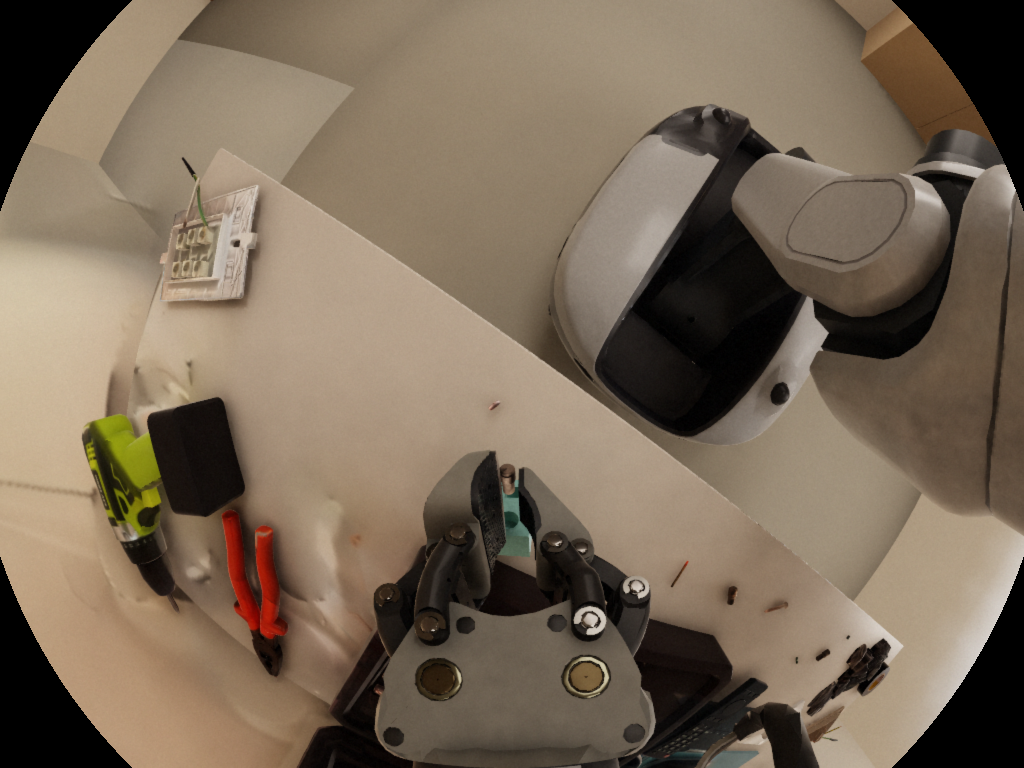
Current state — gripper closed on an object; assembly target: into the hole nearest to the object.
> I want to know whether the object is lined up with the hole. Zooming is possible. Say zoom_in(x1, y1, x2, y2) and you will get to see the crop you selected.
zoom_in(450, 440, 560, 550)
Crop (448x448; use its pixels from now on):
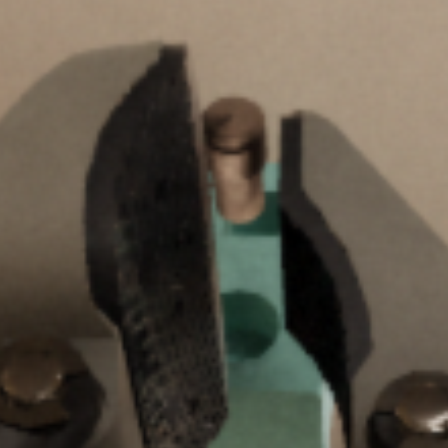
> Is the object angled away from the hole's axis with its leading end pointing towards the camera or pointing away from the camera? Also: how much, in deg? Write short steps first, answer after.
If it were straight, the object would be seen about 37° from end-on
It's seen about 39° from end-on
Its back end leans 39 - 37 = 2° away from the camera, so its leading end points towards the camera
So: towards, 2°
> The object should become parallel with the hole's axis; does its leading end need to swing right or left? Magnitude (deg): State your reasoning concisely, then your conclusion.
Leading end at (240, 207)
10 mm back along its center line: (235, 151)
If it were straight, that would be at (234, 153)
The difference has a component of 1.7 px right
At about 8.93 px/mm, that's 1.7 / 8.93 = 0.2 mm
Its back end leans asin(0.2 / 10) = 1° that way, so its leading end points left
So: right, 1°
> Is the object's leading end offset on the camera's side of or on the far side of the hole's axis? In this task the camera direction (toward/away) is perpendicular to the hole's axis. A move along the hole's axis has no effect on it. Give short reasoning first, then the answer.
Leading end at (240, 207), hole at (237, 325)
Gap along the axis ≈ 21.3 mm
Pushed straight in, it lands at (251, 306)
Its miss has a component of 17.8 px away from the camera
Scale that way ≈ 6.49 px/mm
Offset = 17.8 / 6.49 = 2.7 mm
So: far side
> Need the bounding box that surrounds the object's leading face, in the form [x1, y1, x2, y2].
[215, 188, 264, 226]
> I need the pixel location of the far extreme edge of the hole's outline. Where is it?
(232, 290)
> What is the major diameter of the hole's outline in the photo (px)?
85 px
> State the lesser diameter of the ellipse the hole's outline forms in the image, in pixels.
70 px
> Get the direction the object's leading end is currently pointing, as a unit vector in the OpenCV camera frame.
[0.05, 0.82, 0.57]
